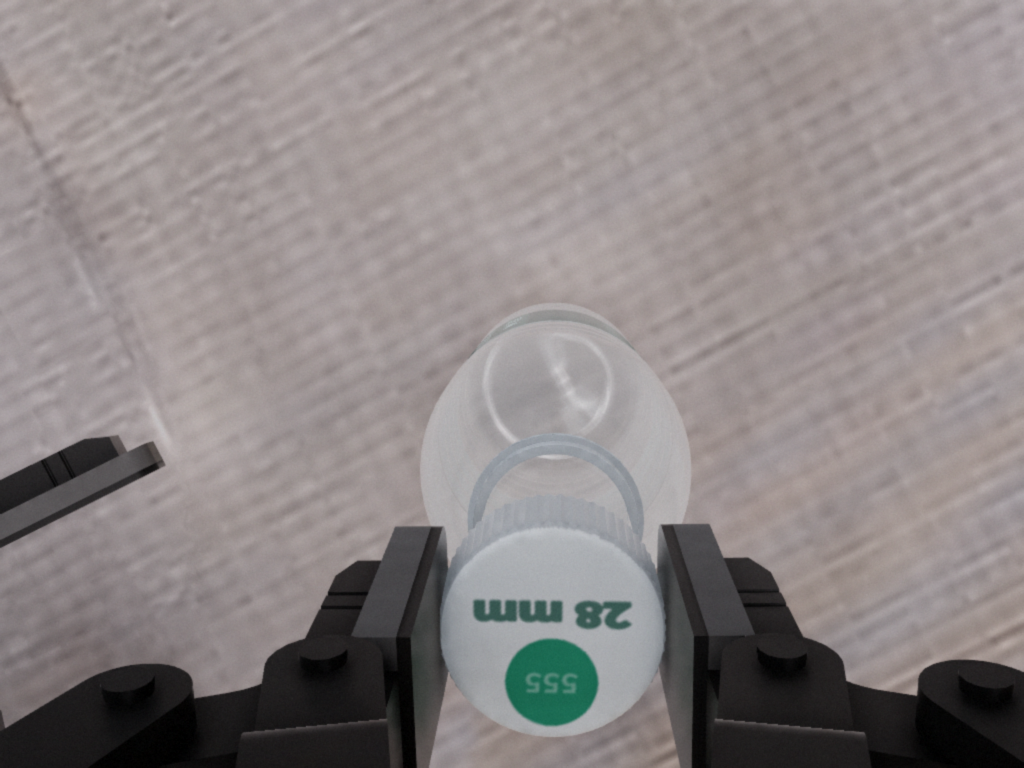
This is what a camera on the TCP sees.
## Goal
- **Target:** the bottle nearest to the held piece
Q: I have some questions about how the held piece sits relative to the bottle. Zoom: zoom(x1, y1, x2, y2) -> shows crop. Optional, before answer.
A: zoom(350, 320, 730, 700)
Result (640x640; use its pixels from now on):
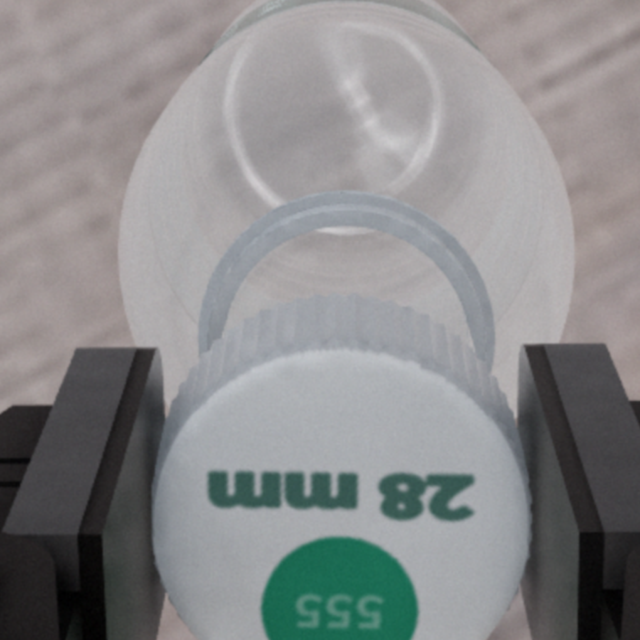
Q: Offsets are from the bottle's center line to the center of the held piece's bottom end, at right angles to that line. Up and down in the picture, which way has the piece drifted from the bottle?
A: Down
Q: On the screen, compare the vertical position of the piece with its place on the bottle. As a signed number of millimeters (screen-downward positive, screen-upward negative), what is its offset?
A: +2 mm
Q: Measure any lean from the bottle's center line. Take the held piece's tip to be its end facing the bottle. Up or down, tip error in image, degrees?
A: Up 5°
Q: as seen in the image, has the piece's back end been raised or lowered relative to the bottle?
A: it's been lowered.
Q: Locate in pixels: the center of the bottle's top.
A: (346, 377)
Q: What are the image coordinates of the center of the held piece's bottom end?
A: (340, 467)
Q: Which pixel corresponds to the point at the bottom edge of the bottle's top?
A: (345, 506)
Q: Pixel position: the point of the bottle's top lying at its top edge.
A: (346, 245)
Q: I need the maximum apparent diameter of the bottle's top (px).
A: 263 px
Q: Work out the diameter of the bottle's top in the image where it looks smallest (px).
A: 256 px
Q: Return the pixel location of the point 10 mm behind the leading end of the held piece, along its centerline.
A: (340, 510)
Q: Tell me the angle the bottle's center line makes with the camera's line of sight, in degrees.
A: 13°
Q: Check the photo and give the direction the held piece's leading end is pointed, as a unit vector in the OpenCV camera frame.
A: [0.03, -0.16, 0.99]
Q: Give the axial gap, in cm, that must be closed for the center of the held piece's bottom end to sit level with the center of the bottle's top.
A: Hard to tell from nearly end-on: probably 2.3 to 4.3 cm. A look from the side would settle it.
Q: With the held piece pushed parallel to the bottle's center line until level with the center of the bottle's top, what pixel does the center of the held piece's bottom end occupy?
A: (339, 393)
